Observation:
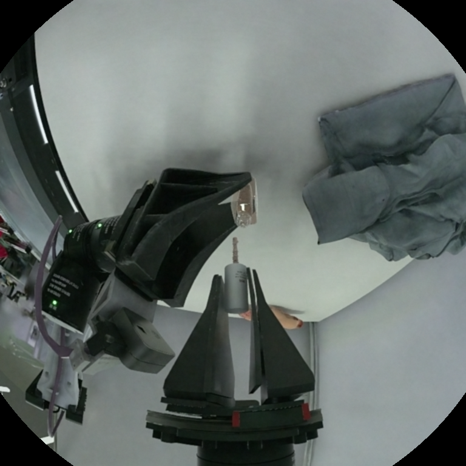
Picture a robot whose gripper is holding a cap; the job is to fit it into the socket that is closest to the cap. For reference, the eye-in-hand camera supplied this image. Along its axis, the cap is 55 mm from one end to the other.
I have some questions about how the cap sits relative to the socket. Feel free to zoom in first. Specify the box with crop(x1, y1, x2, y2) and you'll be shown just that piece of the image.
crop(170, 180, 270, 280)
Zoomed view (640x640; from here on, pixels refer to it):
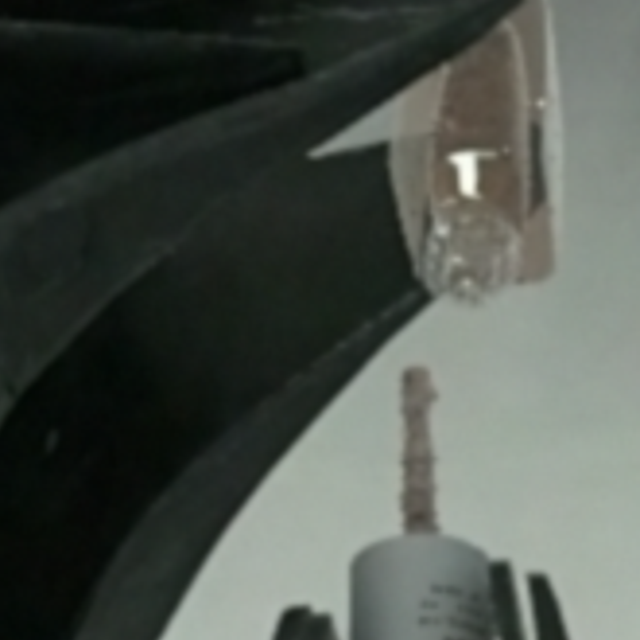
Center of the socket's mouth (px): [470, 284]
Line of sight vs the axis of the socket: 48°
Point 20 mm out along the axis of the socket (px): [461, 417]

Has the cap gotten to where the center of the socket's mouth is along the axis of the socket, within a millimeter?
No
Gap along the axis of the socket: 1.5 cm
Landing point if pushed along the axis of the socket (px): [426, 270]
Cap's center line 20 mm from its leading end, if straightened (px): [401, 520]
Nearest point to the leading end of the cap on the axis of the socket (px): [464, 383]

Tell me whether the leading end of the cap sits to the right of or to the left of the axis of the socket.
Left

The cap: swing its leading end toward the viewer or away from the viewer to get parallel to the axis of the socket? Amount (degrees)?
1° away

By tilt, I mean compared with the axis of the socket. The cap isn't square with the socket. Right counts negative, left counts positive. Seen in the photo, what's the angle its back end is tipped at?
-5°

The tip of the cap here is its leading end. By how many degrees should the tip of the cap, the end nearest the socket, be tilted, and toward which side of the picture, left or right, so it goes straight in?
5° to the right

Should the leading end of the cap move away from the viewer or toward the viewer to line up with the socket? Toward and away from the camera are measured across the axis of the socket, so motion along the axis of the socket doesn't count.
Away

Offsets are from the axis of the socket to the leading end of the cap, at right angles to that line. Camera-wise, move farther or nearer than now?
Farther
